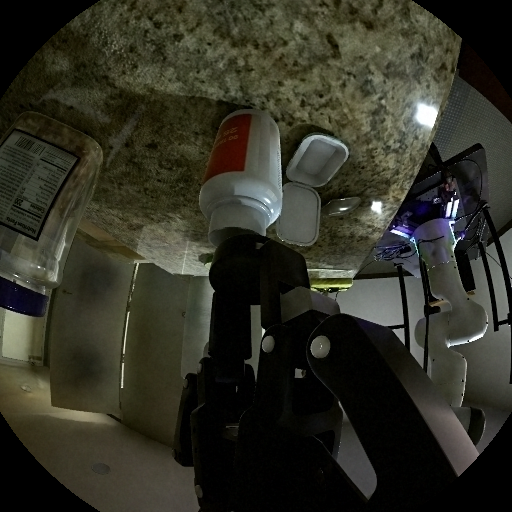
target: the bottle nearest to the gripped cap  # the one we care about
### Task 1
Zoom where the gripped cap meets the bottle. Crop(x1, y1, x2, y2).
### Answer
crop(160, 150, 340, 330)
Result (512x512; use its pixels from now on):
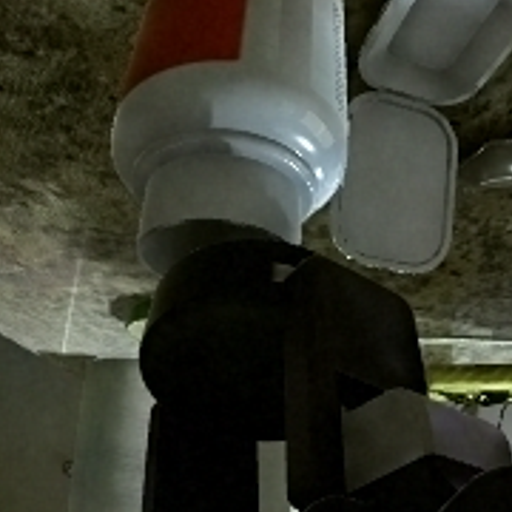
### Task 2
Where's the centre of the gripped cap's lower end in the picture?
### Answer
[259, 321]
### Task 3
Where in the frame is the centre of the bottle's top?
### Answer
[217, 260]
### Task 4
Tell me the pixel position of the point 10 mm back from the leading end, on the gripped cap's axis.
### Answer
[255, 364]
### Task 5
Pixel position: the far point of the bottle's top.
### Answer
[217, 293]
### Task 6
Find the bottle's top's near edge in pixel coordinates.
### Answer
[217, 218]
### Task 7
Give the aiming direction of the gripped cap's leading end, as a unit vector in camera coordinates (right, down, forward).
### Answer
[0.05, -0.71, 0.71]
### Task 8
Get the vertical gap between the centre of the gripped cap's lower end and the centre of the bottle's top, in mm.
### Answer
12
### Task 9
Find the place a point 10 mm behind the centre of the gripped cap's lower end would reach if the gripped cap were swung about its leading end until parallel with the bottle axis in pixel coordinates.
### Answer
[256, 374]
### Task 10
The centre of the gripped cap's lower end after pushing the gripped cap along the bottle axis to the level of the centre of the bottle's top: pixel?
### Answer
[263, 263]
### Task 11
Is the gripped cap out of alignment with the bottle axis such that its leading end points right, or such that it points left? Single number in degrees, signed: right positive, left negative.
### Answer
2
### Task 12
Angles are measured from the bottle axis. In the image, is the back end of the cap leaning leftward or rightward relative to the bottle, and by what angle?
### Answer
Leftward, 2°
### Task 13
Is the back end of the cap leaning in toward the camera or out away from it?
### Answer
toward
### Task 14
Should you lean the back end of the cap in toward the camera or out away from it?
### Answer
away
